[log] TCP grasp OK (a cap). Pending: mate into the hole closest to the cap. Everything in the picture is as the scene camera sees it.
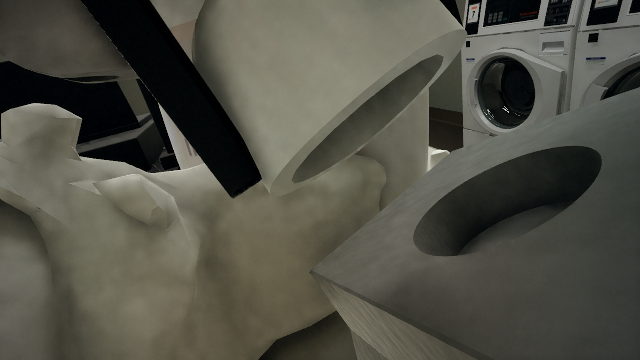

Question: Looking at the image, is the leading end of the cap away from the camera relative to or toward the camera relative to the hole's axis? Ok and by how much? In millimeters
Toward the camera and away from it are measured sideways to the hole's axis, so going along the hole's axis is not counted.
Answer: Toward, 22.7 mm

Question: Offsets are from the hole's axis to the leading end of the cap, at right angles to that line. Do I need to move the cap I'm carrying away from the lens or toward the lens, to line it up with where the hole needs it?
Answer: I need to move it away from the lens.

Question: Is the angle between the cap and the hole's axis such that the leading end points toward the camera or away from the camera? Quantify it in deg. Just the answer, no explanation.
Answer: Toward, 8°

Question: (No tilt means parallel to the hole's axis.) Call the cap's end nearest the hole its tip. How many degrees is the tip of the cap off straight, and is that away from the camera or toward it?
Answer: 8°, toward the camera

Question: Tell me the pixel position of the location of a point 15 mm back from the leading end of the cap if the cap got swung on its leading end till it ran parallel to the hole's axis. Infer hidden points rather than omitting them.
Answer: (320, 64)

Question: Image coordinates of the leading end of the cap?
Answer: (365, 129)

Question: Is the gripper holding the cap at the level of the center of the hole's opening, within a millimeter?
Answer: No

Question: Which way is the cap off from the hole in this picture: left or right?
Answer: left

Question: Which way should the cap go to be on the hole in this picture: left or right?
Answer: right

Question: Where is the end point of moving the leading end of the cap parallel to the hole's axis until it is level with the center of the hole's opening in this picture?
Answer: (459, 265)

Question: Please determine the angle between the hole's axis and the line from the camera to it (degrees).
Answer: 69°

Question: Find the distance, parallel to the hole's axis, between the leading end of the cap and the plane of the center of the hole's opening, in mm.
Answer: 32.3 mm

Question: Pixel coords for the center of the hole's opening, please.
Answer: (490, 198)

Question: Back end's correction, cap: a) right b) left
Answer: a

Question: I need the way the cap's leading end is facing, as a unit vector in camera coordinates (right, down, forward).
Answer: [0.61, 0.79, -0.11]
